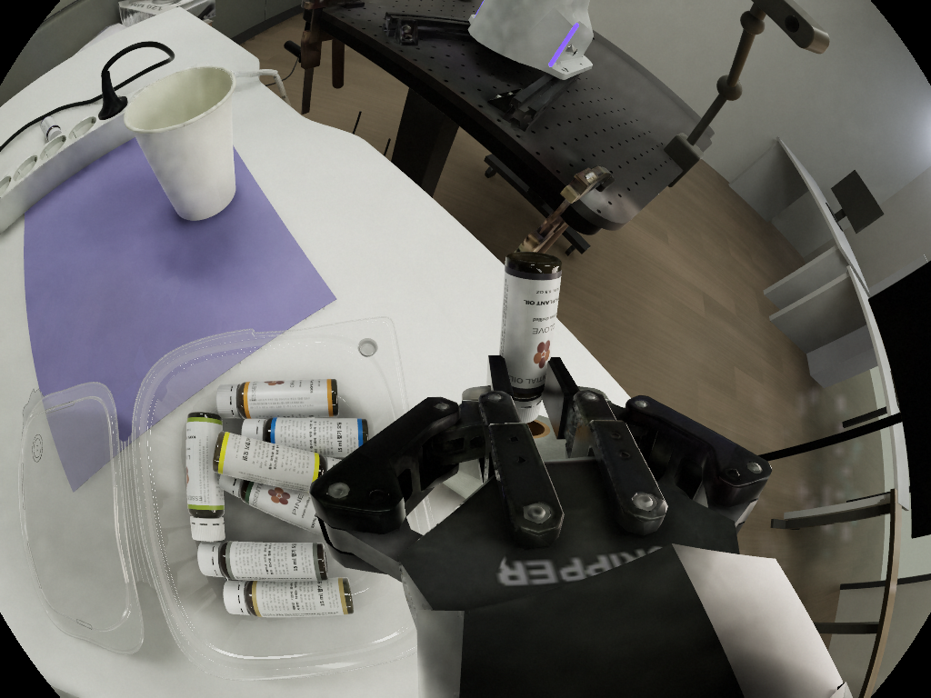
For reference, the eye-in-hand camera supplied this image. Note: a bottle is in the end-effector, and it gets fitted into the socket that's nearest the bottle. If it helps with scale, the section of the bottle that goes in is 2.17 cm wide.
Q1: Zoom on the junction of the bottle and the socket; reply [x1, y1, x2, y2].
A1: [440, 260, 650, 470]
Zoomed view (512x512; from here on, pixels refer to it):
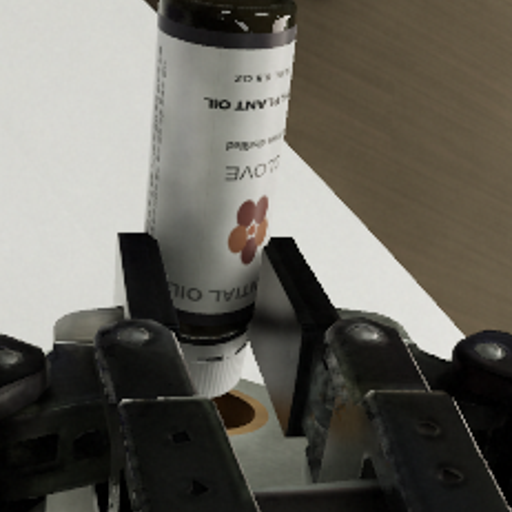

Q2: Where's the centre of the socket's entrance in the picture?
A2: (199, 406)

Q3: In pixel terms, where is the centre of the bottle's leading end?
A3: (190, 368)

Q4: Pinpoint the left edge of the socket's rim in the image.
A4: (143, 398)

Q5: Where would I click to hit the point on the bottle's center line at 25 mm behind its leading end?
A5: (202, 265)

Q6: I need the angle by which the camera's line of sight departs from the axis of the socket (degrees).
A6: 68

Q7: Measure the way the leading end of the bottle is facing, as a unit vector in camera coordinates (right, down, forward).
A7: [-0.02, 0.88, 0.47]

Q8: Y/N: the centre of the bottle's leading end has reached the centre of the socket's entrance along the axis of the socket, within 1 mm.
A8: no

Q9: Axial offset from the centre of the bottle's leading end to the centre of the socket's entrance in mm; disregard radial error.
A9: 10 mm

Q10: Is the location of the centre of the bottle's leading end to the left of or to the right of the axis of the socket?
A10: left

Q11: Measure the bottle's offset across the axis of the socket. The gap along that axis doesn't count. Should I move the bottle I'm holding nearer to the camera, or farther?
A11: I should move it farther.

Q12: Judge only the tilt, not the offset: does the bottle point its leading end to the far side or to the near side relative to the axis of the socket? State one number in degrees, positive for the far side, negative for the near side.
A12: 17

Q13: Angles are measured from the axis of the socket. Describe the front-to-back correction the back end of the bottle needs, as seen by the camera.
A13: Leaning away from the camera

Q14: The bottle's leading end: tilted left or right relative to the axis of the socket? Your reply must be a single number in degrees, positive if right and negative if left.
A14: 1
